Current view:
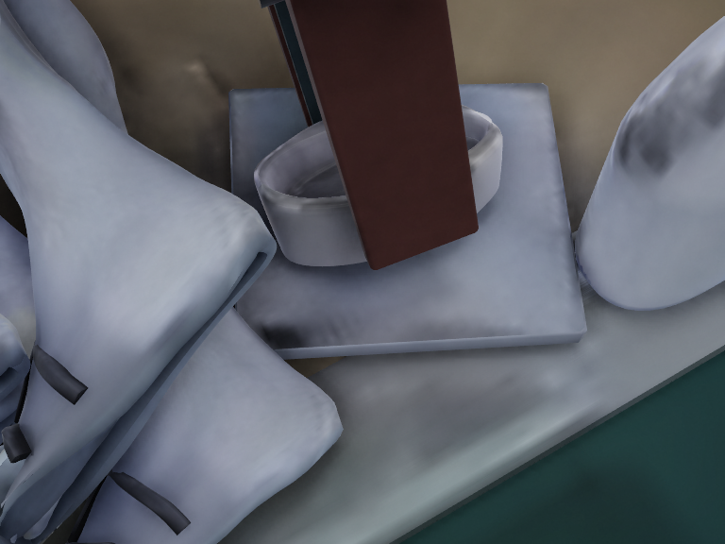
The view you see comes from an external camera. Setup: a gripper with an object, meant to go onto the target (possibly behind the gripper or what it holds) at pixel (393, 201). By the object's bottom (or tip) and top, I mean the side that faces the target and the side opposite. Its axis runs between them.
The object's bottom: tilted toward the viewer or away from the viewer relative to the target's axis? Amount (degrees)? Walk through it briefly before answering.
Bottom at (385, 202)
10 mm back along its center line: (380, 169)
If it were straight, that would be at (384, 177)
The difference has a component of 8.2 px away from the viewer
At about 4.39 px/mm, that's 8.2 / 4.39 = 1.9 mm
Its top leans asin(1.9 / 10) = 11° that way, so its bottom points toward the viewer
So: toward, 11°
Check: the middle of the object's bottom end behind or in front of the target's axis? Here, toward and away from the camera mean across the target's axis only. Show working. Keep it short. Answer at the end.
Bottom at (385, 202), target at (393, 201)
Gap along the axis ≈ 4.2 mm
Pushed straight on, it lands at (386, 212)
Its miss has a component of 11.3 px toward the viewer
Scale that way ≈ 4.15 px/mm
Offset = 11.3 / 4.15 = 2.7 mm
So: in front
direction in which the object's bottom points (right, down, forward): [0.13, 0.58, 0.80]
